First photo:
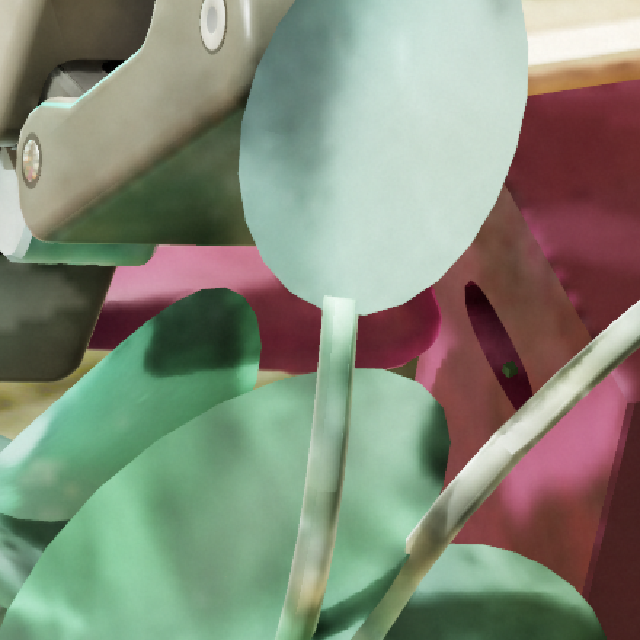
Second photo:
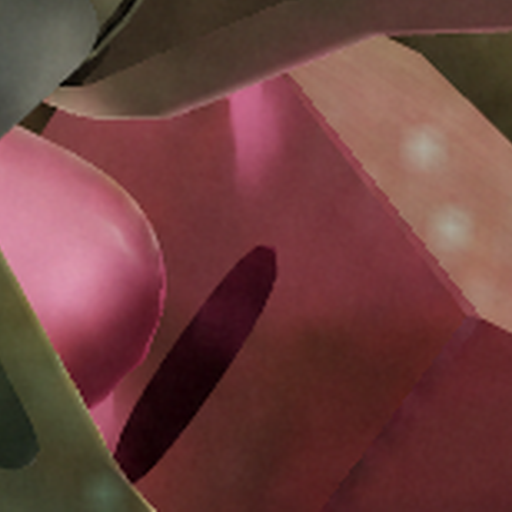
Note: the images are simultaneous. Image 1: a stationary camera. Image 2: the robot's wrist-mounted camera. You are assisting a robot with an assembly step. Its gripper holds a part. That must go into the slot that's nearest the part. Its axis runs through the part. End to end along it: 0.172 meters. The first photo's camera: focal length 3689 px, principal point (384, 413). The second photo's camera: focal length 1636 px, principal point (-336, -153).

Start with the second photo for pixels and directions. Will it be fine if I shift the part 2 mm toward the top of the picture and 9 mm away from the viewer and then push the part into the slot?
Not yet. Swing the part's back end 4 degrees toward the bottom of the picture and 6 degrees away from the viewer, pivoting on its leading end. Then make that move, and guide it straight in.
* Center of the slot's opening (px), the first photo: (498, 349)
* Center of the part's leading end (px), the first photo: (438, 302)
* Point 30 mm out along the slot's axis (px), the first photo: (273, 388)
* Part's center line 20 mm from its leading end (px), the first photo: (282, 307)
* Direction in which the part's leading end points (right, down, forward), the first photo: [0.95, -0.04, 0.31]
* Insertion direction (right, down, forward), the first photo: [0.93, -0.16, 0.33]
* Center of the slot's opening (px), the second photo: (193, 366)
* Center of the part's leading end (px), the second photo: (132, 368)
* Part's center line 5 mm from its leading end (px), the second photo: (78, 337)
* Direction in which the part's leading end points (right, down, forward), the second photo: [0.84, 0.51, 0.18]
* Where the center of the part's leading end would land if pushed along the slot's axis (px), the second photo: (236, 418)
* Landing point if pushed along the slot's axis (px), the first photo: (504, 291)
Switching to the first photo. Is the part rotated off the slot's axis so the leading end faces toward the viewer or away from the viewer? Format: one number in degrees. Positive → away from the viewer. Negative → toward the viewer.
-1
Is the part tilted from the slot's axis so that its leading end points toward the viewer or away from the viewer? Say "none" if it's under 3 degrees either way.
none
